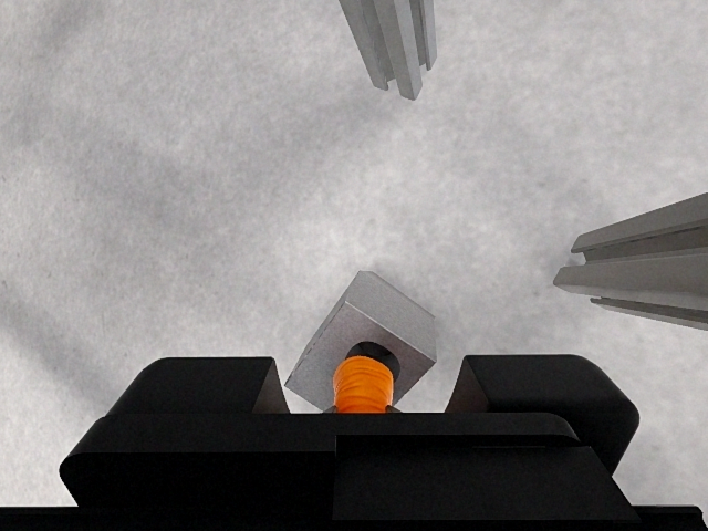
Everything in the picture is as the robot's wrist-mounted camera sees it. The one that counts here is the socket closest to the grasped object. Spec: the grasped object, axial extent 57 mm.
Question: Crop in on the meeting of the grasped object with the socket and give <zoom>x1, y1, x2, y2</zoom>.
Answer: <zoom>310, 310, 430, 430</zoom>
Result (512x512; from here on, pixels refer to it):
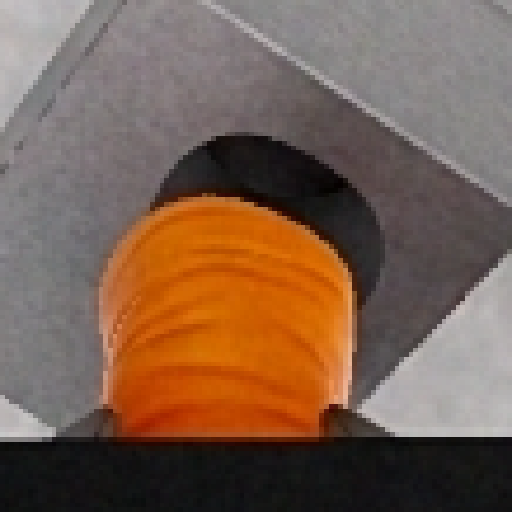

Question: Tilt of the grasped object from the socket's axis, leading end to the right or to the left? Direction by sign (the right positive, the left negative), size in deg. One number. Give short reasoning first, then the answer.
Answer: Leading end at (220, 288)
20 mm back along its center line: (219, 422)
If it were straight, that would be at (190, 406)
The difference has a component of 31.8 px to the right
At about 9.09 px/mm, that's 31.8 / 9.09 = 3.5 mm
Its tail end leans asin(3.5 / 20) = 10° that way, so its leading end points to the left
Answer: -10

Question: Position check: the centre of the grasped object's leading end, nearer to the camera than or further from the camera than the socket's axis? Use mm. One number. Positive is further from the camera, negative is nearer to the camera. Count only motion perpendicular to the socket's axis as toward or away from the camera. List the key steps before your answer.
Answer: Leading end at (220, 288), socket at (257, 242)
Gap along the axis ≈ 14.9 mm
Pushed straight in, it lands at (239, 215)
Its miss has a component of 20.6 px nearer to the camera
Scale that way ≈ 6.16 px/mm
Offset = 20.6 / 6.16 = 3.3 mm
Answer: -3.3

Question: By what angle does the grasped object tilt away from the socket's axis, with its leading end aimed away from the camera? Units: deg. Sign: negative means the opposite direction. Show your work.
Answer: If it were straight, the grasped object would be seen about 40° from end-on
It's seen about 45° from end-on
Its tail end leans 45 - 40 = 5° further from the camera, so its leading end points nearer to the camera
Answer: -5

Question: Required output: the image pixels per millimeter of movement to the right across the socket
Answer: 7.5

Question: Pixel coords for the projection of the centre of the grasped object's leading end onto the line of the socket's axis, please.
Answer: (240, 316)

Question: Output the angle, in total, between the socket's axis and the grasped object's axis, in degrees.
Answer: 11°
